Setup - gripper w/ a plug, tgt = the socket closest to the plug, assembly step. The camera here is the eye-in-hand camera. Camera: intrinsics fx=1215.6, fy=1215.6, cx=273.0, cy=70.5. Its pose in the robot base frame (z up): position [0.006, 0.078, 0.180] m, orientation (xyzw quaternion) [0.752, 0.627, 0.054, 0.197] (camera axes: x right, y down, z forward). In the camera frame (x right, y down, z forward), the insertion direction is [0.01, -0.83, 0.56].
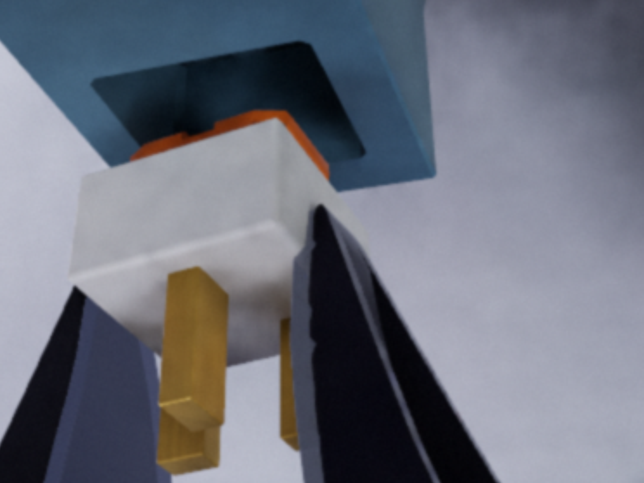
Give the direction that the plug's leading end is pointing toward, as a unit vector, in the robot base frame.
[-0.48, -0.04, -0.88]
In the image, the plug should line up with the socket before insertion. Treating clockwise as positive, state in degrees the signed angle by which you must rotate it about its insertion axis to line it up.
+8.3°
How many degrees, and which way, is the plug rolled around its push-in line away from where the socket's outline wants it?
8.3° counterclockwise.
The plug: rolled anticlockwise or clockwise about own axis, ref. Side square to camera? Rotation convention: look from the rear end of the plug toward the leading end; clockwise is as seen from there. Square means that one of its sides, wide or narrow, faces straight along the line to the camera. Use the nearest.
anticlockwise
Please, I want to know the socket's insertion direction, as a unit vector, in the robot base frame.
[-0.57, -0.01, -0.82]
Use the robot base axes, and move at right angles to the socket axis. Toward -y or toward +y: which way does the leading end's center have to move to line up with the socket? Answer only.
+y
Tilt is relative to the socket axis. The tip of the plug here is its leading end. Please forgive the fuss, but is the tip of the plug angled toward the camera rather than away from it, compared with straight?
No
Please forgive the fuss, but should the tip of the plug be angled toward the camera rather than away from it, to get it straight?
Yes
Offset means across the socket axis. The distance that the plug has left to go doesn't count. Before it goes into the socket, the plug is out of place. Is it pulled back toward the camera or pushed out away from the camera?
Pushed out
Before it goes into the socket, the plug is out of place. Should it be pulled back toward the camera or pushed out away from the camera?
Pulled back
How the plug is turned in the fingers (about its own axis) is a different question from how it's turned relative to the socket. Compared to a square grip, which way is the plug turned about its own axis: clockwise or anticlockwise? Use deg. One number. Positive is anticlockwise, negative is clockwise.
-0.5
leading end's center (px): (229, 159)
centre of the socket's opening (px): (234, 120)
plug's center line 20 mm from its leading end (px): (224, 303)
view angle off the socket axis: 58.0 degrees
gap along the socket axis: 3.5 mm
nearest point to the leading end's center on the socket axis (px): (233, 145)
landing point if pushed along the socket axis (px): (230, 134)
